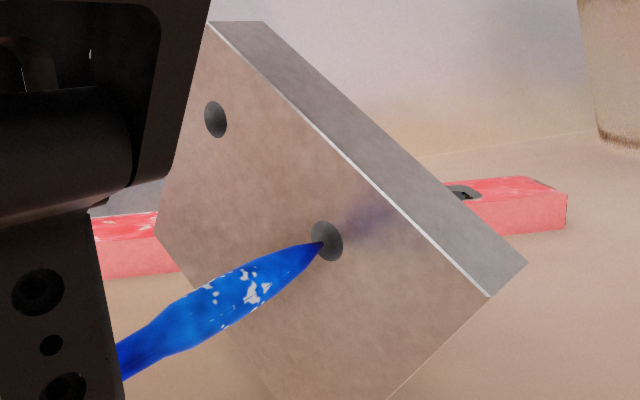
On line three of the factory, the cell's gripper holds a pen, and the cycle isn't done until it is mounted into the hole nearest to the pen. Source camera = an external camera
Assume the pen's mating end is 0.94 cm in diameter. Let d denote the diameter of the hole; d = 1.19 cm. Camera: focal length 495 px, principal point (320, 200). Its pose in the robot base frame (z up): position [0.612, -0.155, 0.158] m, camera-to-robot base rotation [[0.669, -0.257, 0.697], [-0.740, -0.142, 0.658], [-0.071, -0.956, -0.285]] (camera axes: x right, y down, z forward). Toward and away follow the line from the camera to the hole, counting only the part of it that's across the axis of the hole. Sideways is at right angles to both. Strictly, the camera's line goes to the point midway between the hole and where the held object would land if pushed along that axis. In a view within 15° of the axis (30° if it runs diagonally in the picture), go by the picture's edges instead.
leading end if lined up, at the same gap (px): (321, 243)
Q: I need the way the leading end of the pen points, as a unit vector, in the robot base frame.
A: [1.00, 0.00, 0.07]
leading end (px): (322, 243)
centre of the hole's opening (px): (326, 241)
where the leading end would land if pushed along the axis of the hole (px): (327, 241)
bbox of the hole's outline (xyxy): [310, 220, 343, 261]
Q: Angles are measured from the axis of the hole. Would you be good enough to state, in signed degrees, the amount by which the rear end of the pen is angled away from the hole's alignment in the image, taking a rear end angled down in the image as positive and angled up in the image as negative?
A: +3°
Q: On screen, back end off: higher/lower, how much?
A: Lower, 3°
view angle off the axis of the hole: 47°
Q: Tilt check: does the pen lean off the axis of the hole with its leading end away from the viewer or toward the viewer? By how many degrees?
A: 2° toward
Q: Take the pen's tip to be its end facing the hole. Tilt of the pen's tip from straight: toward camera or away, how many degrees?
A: Toward, 2°
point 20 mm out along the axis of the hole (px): (273, 266)
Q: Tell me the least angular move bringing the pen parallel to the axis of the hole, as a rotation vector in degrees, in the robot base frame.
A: [0, 4, 0]
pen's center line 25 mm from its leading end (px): (254, 283)
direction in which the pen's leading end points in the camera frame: [0.66, -0.32, 0.68]
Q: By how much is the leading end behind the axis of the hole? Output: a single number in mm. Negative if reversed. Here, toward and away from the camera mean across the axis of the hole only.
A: 0
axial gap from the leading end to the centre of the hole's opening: 2 mm
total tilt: 4°
